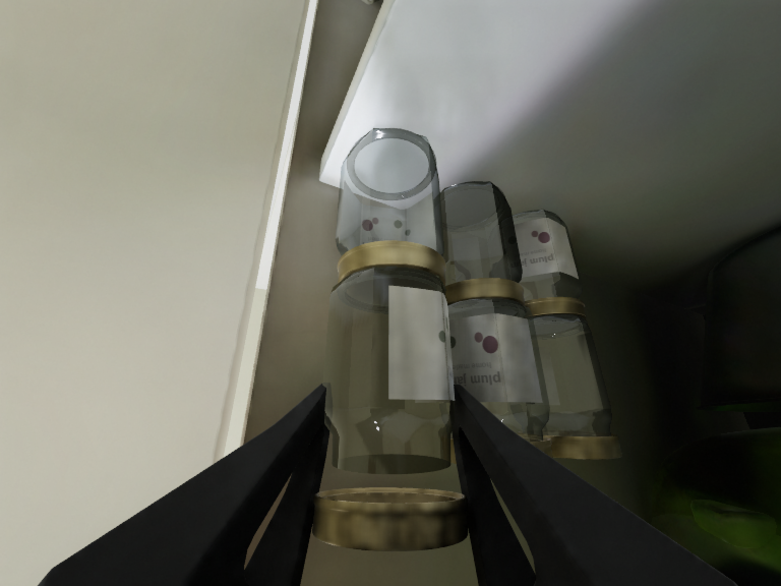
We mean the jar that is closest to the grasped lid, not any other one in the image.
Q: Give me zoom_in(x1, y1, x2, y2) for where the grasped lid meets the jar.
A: zoom_in(260, 336, 510, 586)
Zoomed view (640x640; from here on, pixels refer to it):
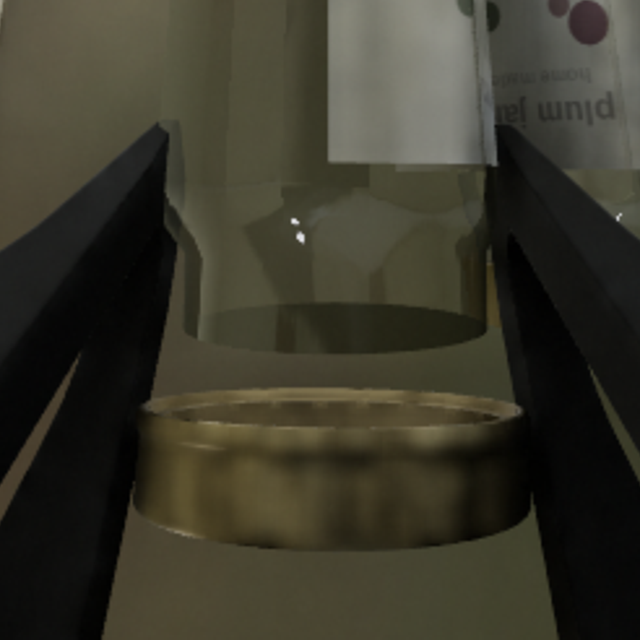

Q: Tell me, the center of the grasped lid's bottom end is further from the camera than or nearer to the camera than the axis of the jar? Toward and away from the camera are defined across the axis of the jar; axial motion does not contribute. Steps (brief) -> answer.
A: Leading end at (332, 403), jar at (335, 324)
Gap along the axis ≈ 7.8 mm
Pushed straight on, it lands at (332, 332)
Its miss has a component of 8.1 px nearer to the camera
Scale that way ≈ 1.31 px/mm
Offset = 8.1 / 1.31 = 6.2 mm
Final answer: Nearer

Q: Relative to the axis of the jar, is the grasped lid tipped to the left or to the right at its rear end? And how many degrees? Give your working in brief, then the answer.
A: Leading end at (332, 403)
10 mm back along its center line: (331, 505)
If it were straight, that would be at (332, 502)
The difference has a component of 0.4 px to the left
At about 8.37 px/mm, that's 0.4 / 8.37 = 0.0 mm
Its rear end leans asin(0.0 / 10) = 0° that way
Final answer: 0 degrees

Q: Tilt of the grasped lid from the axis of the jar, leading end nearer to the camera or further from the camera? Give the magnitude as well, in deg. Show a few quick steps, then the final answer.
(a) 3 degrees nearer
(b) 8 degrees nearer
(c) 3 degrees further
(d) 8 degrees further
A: Leading end at (332, 403)
10 mm back along its center line: (331, 505)
If it were straight, that would be at (332, 502)
The difference has a component of 4.6 px nearer to the camera
At about 3.29 px/mm, that's 4.6 / 3.29 = 1.4 mm
Its rear end leans asin(1.4 / 10) = 8° that way, so its leading end points further from the camera
Final answer: d
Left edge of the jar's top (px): (184, 323)
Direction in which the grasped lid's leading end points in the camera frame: [0.01, -0.87, 0.50]
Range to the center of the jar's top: 11.8 cm
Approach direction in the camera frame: [0.00, -0.93, 0.37]
